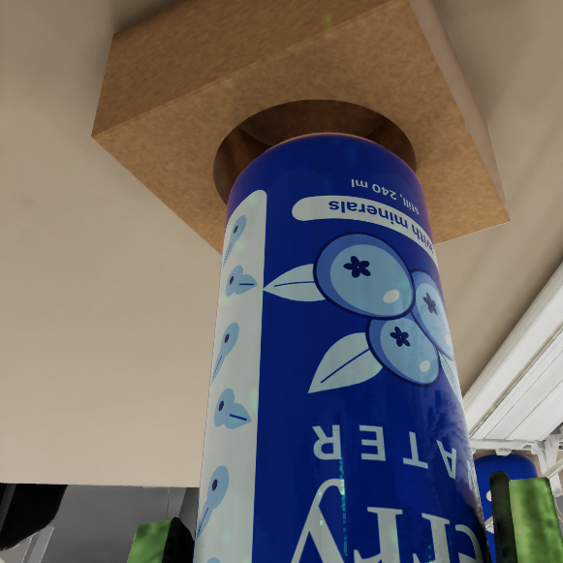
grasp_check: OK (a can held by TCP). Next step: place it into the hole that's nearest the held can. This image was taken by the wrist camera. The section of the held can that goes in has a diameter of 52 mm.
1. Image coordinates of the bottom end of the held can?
(325, 200)
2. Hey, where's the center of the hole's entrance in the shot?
(314, 176)
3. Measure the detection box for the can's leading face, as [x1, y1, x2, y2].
[237, 129, 414, 259]
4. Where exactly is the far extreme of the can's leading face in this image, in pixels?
(328, 259)
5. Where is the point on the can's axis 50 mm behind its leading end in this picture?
(331, 357)
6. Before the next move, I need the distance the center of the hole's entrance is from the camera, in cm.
19.2 cm
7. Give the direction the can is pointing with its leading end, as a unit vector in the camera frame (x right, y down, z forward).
[-0.01, -0.74, 0.67]
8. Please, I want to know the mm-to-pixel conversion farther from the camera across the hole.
2.5
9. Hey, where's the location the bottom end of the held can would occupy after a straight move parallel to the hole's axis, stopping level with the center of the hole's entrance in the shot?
(324, 177)
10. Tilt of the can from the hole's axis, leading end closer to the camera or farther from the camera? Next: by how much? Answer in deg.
farther, 6 degrees
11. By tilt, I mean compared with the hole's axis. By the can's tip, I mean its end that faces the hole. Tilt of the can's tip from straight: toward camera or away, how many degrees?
Away, 6°
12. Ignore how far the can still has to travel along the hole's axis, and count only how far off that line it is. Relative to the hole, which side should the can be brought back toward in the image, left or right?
Left
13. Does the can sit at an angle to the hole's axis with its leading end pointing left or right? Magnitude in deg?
right, 1 degree
